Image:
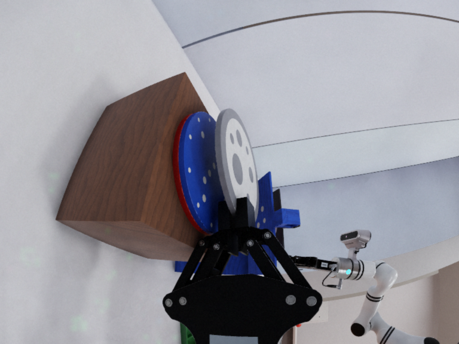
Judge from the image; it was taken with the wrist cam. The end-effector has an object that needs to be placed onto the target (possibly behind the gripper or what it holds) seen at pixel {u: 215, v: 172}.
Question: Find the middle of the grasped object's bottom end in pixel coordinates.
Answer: (239, 167)
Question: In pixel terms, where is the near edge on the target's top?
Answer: (185, 177)
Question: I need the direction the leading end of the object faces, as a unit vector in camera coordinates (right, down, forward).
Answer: [-0.93, 0.17, 0.32]
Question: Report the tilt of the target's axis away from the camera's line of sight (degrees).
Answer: 69°
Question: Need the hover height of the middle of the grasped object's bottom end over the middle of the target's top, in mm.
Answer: 15.5 mm
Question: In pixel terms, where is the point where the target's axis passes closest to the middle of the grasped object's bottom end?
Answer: (235, 169)
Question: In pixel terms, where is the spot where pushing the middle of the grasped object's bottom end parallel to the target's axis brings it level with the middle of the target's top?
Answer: (220, 170)
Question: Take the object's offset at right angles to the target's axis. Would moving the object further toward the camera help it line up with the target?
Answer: Yes
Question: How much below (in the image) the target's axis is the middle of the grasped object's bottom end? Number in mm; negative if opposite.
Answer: -0.6
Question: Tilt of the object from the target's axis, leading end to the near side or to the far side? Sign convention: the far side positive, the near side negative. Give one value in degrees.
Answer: +1
